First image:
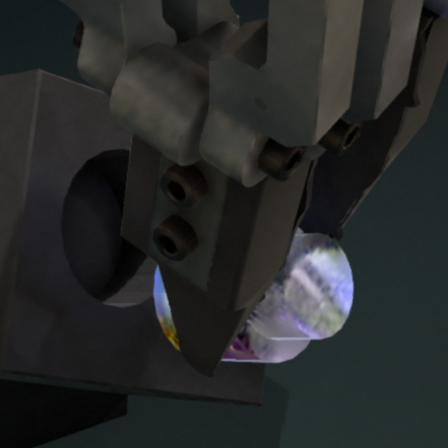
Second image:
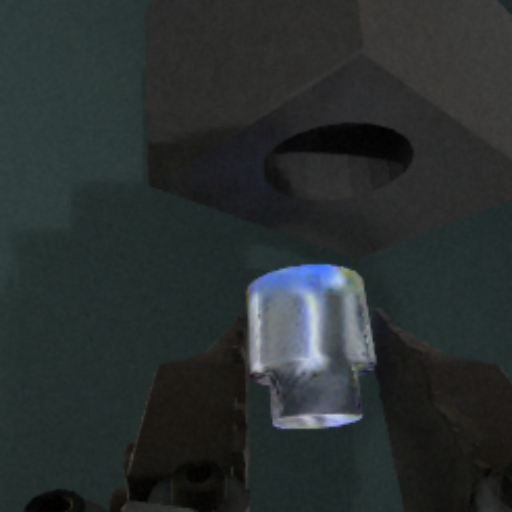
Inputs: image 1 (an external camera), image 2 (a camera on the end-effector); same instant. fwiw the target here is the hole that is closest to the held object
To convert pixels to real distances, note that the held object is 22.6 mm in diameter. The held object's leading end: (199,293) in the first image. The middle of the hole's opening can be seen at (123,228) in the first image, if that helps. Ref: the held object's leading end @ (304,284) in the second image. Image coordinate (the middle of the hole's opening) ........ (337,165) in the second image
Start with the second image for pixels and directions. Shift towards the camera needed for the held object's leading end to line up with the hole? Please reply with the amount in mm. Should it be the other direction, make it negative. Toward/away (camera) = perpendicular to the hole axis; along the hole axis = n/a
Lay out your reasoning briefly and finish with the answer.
The second image: leading end at (304,284), hole at (337,165)
The first image: leading end at (199,293), hole at (123,228)
Let g be the gap along the axis, d the offset away from the second image's camera, and s the offset to the right in the second image
s ≈ -8.2 mm
In the second image it looks 20.7 mm out along the axis: 0.88 g + 0.48 d + 0.02 s = 20.7
In the first image it looks 11.3 mm across the axis (down is positive): 0.78 d - 0.63 s = 11.3
Solving: g = 19.4 mm, d = 7.9 mm
Answer: 7.9
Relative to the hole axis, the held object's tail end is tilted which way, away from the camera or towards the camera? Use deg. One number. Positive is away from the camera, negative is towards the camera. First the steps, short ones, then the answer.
Leading end at (304,284)
20 mm back along its center line: (314,387)
If it were straight, that would be at (313,388)
The difference has a component of 1.0 px towards the camera
At about 1.02 px/mm, that's 1.0 / 1.02 = 1.0 mm
Its tail end leans asin(1.0 / 20) = 3° that way, so its leading end points away from the camera
Answer: -3
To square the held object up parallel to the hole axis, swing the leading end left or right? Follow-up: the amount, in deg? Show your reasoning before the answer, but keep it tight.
Leading end at (304,284)
20 mm back along its center line: (314,387)
If it were straight, that would be at (313,388)
The difference has a component of 1.4 px right
At about 5.56 px/mm, that's 1.4 / 5.56 = 0.3 mm
Its tail end leans asin(0.3 / 20) = 1° that way, so its leading end points left
Answer: 1 degree right
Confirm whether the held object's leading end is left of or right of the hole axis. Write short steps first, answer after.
Leading end at (304,284), hole at (337,165)
Gap along the axis ≈ 19.4 mm
Pushed straight in, it lands at (295,190)
Its miss has a component of 43.5 px left
Scale that way ≈ 5.28 px/mm
Offset = 43.5 / 5.28 = 8.2 mm
Answer: Left
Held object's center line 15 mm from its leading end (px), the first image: (265,289)
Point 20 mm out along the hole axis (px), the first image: (204,224)
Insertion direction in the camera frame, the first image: [-0.73, 0.02, 0.69]
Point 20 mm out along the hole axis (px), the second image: (348,267)
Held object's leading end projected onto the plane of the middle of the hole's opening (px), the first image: (120,293)
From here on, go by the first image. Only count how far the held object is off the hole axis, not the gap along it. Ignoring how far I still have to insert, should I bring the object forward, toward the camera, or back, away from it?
I should bring it back.
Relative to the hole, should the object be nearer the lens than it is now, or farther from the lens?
Farther
